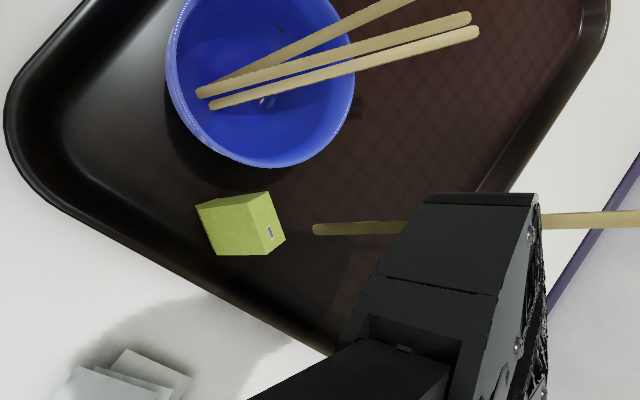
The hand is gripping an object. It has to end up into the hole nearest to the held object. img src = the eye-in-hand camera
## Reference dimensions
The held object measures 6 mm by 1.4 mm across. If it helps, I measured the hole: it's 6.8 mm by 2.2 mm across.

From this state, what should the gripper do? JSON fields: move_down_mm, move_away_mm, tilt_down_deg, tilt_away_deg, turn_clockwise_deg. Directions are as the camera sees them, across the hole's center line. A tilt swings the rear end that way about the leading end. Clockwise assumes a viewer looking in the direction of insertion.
{"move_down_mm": 0.1, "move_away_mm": -1.8, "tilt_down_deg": -1, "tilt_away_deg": -6, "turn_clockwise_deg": 1}

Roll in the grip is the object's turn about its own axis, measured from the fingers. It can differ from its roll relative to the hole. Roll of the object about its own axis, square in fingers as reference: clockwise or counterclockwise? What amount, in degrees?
Hard to tell from this view: probably between 11° clockwise and 19° counterclockwise. I'd look again from closer, or from another side.
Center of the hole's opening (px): (270, 232)
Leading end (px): (312, 229)
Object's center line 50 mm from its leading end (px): (413, 226)
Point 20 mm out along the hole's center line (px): (298, 230)
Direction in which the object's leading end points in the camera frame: [-0.86, 0.07, 0.50]
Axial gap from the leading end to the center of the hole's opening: 28 mm
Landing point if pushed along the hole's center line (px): (272, 232)
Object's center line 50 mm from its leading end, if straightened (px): (408, 224)
